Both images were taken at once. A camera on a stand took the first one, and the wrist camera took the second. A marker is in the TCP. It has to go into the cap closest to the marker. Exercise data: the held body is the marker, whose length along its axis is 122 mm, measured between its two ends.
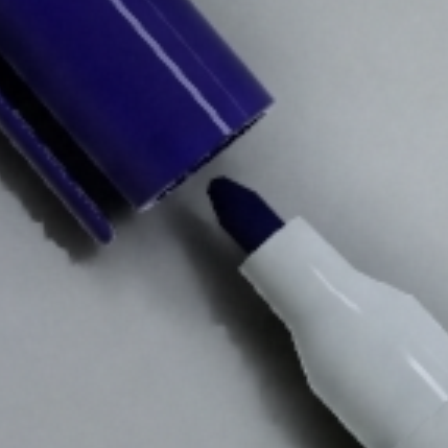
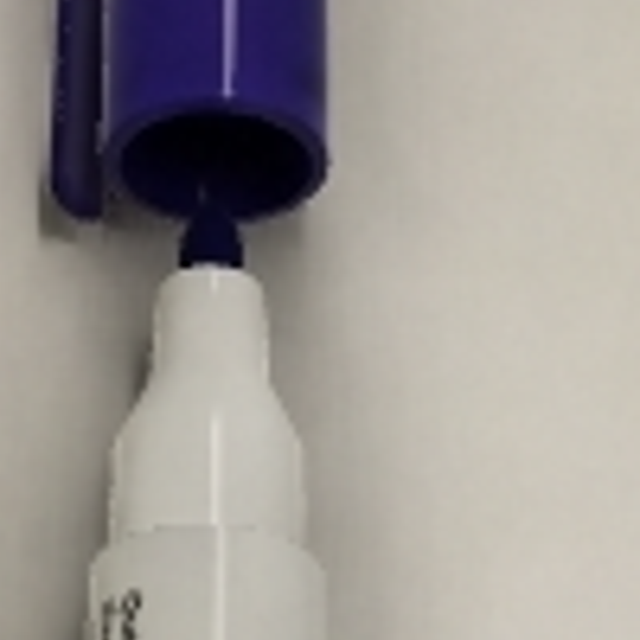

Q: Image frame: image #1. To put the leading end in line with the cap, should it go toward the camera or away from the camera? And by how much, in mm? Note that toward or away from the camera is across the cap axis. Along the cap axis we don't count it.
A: toward, 1.7 mm
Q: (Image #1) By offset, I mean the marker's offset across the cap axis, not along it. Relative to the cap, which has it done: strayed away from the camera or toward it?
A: away
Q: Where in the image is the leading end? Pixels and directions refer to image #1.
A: (211, 179)
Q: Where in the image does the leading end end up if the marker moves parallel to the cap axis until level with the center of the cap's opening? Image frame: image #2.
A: (212, 183)
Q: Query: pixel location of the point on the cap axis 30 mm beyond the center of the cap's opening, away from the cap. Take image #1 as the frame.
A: (429, 415)
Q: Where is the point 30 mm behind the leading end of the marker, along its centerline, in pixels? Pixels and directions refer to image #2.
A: (206, 598)
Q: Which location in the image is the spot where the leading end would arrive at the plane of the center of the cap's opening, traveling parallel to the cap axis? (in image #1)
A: (199, 166)
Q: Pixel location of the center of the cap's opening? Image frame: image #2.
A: (215, 167)
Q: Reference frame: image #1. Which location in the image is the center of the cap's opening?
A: (208, 157)
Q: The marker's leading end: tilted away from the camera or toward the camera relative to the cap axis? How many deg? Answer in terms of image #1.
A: away, 5°
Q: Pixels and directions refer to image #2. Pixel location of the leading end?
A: (212, 203)
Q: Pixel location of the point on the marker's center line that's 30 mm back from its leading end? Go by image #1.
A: (440, 427)
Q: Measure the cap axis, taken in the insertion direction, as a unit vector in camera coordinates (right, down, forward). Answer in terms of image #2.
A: [0.00, -0.97, 0.23]
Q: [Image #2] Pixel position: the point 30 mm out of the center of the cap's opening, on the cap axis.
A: (211, 581)
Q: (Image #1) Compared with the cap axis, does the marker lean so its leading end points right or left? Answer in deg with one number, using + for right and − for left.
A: -2
